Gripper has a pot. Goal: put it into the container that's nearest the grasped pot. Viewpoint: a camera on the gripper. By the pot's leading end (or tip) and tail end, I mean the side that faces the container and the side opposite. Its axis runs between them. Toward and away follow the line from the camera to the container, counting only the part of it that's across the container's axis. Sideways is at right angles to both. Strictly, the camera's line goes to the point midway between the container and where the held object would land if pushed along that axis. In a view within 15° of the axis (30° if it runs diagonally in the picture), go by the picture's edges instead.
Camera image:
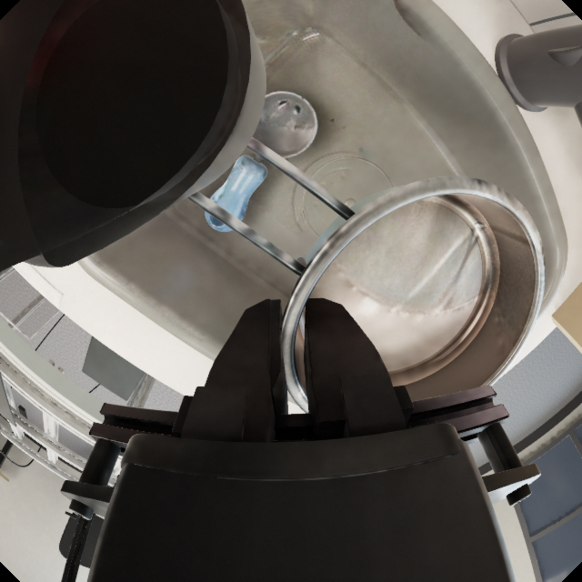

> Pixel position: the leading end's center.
(405, 298)

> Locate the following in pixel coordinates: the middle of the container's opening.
(367, 242)

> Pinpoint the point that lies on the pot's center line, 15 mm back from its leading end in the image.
(421, 319)

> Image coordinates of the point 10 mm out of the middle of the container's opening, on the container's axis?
(374, 252)

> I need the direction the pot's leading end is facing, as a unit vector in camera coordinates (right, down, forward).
[-0.05, -0.46, 0.89]

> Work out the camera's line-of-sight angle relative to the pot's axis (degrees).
39

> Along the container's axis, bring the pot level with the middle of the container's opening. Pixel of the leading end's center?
(398, 288)

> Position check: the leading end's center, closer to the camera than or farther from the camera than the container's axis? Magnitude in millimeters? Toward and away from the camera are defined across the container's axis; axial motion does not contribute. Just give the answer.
26 mm farther

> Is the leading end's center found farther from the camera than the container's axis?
Yes

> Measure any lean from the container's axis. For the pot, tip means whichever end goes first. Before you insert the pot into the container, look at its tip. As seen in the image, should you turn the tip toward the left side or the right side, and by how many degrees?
The right side, 4 degrees

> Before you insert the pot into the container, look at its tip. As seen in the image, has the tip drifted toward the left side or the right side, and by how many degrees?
The left side, 4 degrees
